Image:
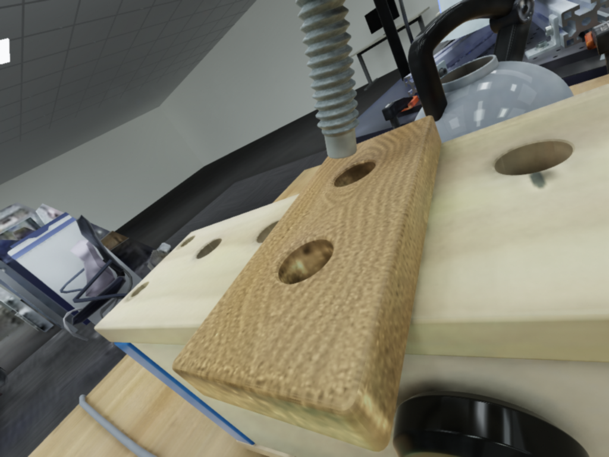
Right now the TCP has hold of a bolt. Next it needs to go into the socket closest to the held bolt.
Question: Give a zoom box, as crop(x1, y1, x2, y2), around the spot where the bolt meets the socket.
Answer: crop(150, 0, 390, 240)
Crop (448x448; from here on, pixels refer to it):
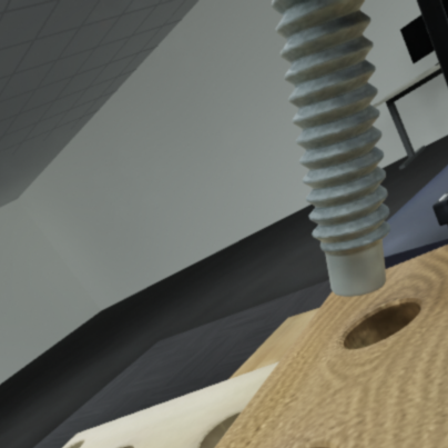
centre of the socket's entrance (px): [379, 323]
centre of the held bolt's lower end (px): [358, 287]
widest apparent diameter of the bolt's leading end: 56 px
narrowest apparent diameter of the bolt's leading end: 19 px
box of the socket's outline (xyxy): [341, 299, 419, 347]
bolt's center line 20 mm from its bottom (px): [339, 142]
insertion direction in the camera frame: [0.50, 0.76, 0.41]
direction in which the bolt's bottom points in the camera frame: [0.20, 0.81, 0.54]
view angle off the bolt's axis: 70°
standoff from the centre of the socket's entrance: 6.7 mm
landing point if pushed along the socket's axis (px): [377, 324]
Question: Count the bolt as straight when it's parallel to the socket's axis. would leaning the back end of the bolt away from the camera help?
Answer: yes
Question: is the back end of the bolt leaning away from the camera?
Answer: no
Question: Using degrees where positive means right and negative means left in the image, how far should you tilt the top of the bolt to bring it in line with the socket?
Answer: -18°
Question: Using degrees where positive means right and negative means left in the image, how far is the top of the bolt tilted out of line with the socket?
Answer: 18°
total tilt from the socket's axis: 19°
